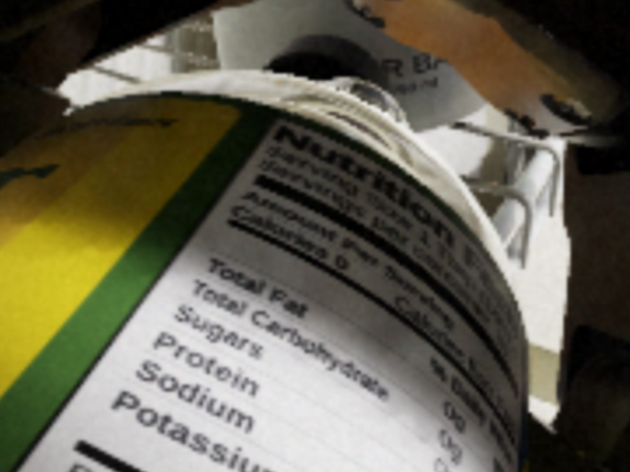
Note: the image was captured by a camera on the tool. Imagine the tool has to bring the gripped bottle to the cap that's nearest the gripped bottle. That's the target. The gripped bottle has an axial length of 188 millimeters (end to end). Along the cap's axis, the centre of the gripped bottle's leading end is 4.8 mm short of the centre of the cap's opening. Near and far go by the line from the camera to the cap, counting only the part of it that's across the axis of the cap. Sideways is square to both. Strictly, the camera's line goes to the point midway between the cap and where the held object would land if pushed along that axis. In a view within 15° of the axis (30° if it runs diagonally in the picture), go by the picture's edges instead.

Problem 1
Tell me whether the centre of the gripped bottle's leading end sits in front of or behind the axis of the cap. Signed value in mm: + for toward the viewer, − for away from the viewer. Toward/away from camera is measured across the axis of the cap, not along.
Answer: +4
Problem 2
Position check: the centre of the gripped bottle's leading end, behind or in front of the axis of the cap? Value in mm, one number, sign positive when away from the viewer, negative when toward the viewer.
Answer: -4
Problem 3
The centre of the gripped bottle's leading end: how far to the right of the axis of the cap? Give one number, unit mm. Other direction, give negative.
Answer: +8
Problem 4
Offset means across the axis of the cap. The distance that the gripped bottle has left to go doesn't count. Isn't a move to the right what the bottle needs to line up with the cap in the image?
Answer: No
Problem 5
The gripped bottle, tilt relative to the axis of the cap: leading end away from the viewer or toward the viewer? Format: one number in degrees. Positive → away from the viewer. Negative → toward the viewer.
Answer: +7
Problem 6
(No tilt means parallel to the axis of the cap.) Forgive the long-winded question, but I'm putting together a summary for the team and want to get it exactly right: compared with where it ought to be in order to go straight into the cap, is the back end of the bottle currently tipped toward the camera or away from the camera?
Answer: Toward
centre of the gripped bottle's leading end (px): (349, 133)
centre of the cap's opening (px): (314, 116)
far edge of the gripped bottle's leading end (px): (322, 177)
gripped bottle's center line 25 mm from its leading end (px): (318, 192)
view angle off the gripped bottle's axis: 27 degrees
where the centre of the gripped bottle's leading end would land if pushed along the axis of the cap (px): (356, 121)
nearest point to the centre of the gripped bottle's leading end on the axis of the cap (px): (307, 127)
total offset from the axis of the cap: 9 mm
